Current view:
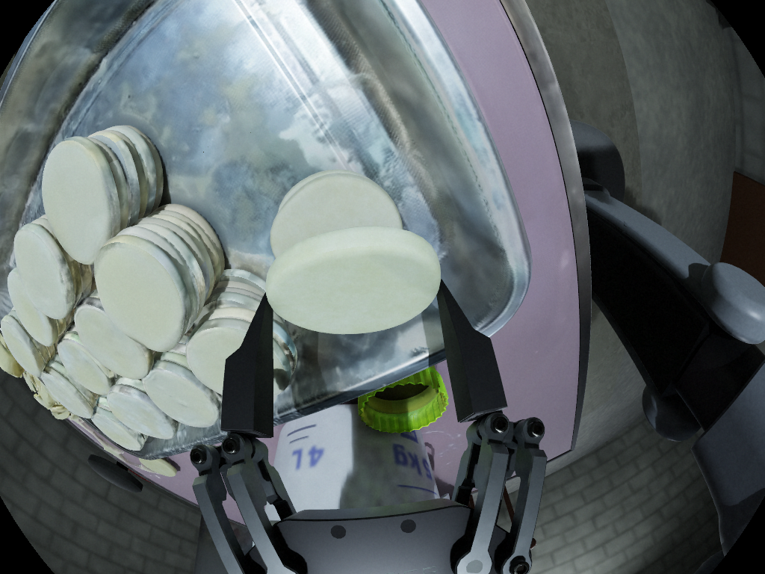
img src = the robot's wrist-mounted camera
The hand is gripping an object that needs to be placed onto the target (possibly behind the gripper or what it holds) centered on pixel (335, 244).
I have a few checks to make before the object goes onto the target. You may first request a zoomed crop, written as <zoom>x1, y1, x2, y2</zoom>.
<zoom>200, 80, 510, 390</zoom>
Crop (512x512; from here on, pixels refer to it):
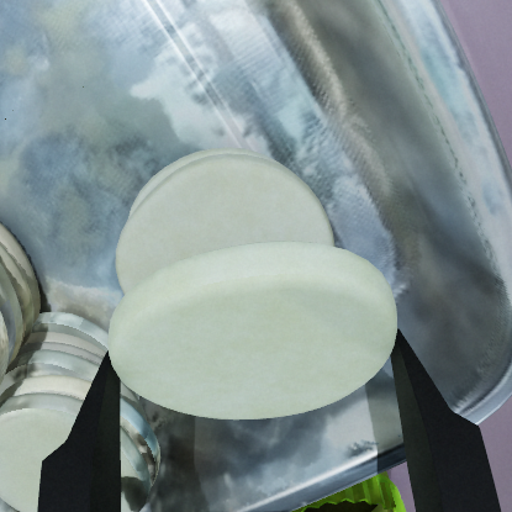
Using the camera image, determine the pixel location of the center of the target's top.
[223, 270]
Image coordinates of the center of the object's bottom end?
[254, 334]
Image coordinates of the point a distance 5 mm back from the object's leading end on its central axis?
[255, 351]
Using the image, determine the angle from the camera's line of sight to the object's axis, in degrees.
59
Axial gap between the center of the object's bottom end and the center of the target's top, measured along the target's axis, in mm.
41 mm
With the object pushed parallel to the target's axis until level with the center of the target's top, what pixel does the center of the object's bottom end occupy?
[253, 270]
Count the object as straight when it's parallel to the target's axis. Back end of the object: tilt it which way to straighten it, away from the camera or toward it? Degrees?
Toward the camera, 28°
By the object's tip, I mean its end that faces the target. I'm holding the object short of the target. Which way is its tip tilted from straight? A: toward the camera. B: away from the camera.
A
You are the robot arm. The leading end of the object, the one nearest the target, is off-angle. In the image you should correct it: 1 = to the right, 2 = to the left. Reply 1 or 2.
1
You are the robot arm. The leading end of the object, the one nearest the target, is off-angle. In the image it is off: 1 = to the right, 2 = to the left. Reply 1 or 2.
2
